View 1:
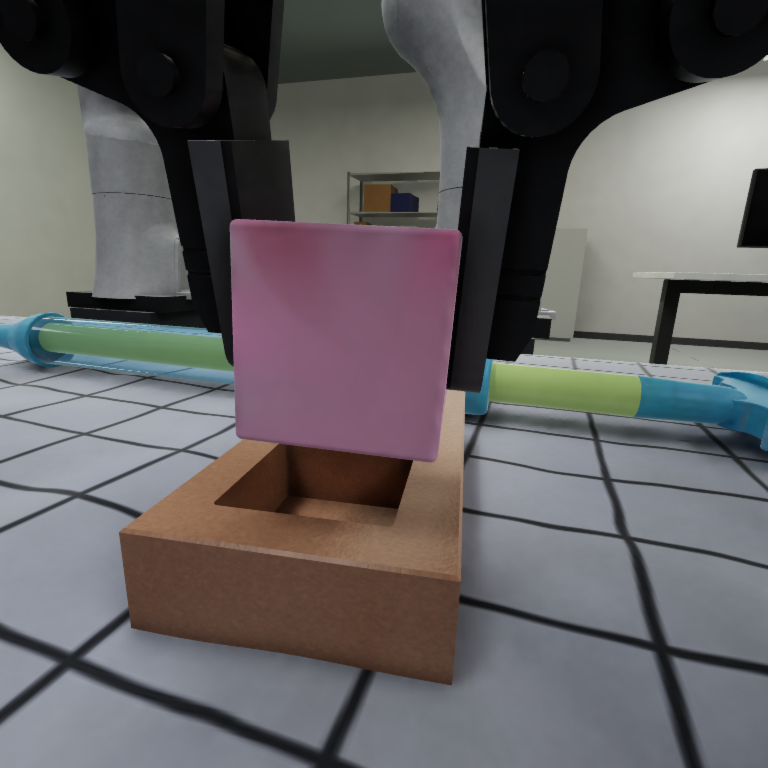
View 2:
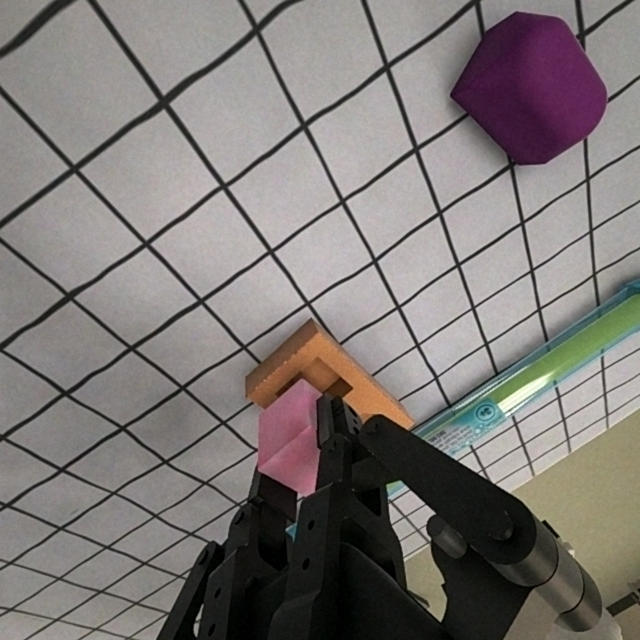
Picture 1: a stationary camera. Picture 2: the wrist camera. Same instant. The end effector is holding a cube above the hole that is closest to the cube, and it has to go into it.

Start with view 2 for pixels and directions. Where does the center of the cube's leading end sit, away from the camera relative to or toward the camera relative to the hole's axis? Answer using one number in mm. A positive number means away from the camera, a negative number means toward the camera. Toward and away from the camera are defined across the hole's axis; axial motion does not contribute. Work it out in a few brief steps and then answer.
View 2: leading end at (301, 412), hole at (315, 391)
View 1: leading end at (357, 415), hole at (329, 473)
Let g be the gap along the axis, d the offset away from view 2's camera, and s the offset to the right in view 2
s ≈ -11.3 mm
In view 2 it looks 8.4 mm out along the axis: 0.66 g + 0.75 d + 0.03 s = 8.4
In view 1 it looks 10.9 mm out along the axis: 0.9 g + 0.3 d + 0.31 s = 10.9
Solving: g = 17.2 mm, d = -3.4 mm
Final answer: -3.4
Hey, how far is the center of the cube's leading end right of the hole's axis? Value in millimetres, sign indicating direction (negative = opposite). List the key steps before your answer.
Leading end at (301, 412), hole at (315, 391)
Gap along the axis ≈ 17.1 mm
Pushed straight in, it lands at (296, 392)
Its miss has a component of 18.4 px left
Scale that way ≈ 1.63 px/mm
Offset = 18.4 / 1.63 = 11.3 mm
Final answer: -11.3
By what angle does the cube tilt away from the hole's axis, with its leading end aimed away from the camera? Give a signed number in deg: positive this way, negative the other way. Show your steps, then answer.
If it were straight, the cube would be seen about 44° from end-on
It's seen about 43° from end-on
Its back end leans 44 - 43 = 1° toward the camera, so its leading end points away from the camera
Final answer: 1
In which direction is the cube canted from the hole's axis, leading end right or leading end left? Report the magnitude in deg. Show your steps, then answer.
Leading end at (301, 412)
30 mm back along its center line: (309, 457)
If it were straight, that would be at (312, 456)
The difference has a component of 2.8 px left
At about 2.15 px/mm, that's 2.8 / 2.15 = 1.3 mm
Its back end leans asin(1.3 / 30) = 2° that way, so its leading end points right
Final answer: Right, 2°
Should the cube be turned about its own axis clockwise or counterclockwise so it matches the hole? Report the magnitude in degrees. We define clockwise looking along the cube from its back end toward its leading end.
Clockwise, 1°
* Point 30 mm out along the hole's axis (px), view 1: (329, 341)
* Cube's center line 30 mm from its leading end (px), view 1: (364, 256)
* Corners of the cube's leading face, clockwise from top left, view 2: (257, 415), (301, 376), (343, 409), (301, 443)
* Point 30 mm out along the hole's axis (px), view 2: (327, 427)
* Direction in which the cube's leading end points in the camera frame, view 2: [-0.18, -0.43, 0.89]
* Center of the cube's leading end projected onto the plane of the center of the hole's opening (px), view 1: (355, 494)
